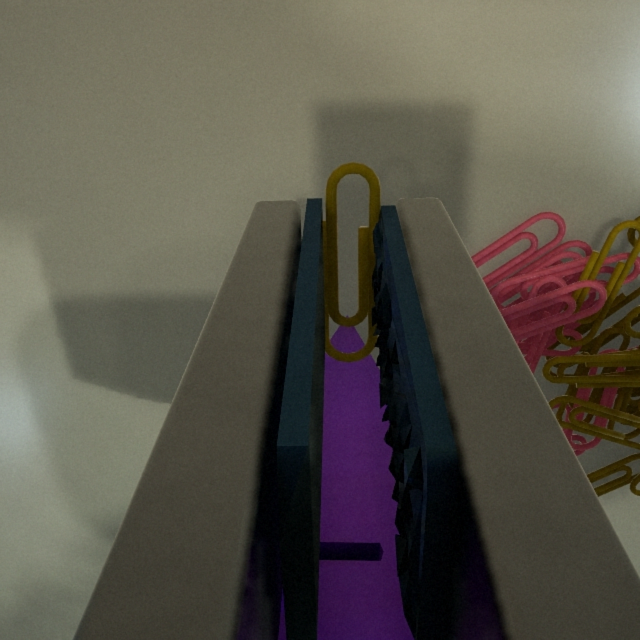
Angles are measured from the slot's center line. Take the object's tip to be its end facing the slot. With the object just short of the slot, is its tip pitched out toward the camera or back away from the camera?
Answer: Out toward the camera

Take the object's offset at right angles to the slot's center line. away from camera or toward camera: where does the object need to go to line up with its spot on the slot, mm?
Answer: toward camera, 17 mm

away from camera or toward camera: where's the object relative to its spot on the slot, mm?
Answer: away from camera, 17 mm

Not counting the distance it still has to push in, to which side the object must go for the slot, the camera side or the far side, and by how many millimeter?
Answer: To the camera side, 17 mm.
